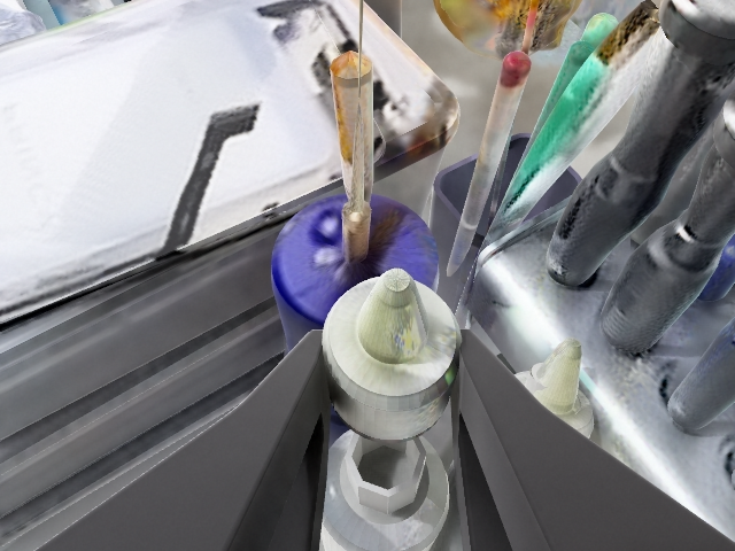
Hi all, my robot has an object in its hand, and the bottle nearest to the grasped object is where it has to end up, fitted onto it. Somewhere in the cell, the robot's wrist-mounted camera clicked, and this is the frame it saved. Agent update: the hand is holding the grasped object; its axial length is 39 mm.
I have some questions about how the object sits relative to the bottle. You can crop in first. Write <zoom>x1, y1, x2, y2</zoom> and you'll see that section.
<zoom>170, 150, 550, 530</zoom>
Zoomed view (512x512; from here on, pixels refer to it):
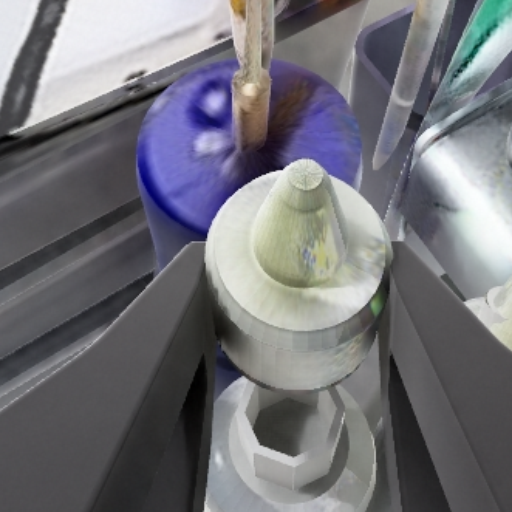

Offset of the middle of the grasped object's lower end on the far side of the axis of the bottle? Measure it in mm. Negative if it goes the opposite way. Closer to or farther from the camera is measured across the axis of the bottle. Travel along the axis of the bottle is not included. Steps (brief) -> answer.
Leading end at (293, 313), bottle at (290, 410)
Gap along the axis ≈ 33.2 mm
Pushed straight on, it lands at (291, 388)
Its miss has a component of 22.0 px to the far side
Scale that way ≈ 5.92 px/mm
Offset = 22.0 / 5.92 = 3.7 mm
Answer: 3.7

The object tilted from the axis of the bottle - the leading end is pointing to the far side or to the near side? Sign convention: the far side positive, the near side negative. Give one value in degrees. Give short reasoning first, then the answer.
Leading end at (293, 313)
30 mm back along its center line: (296, 212)
If it were straight, that would be at (296, 208)
The difference has a component of 3.8 px to the near side
At about 8.18 px/mm, that's 3.8 / 8.18 = 0.5 mm
Its upper end leans asin(0.5 / 30) = 1° that way, so its leading end points to the far side
Answer: 1
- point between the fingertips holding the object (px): (297, 278)
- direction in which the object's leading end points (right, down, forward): [0.02, 0.50, 0.86]
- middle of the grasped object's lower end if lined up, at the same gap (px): (292, 339)
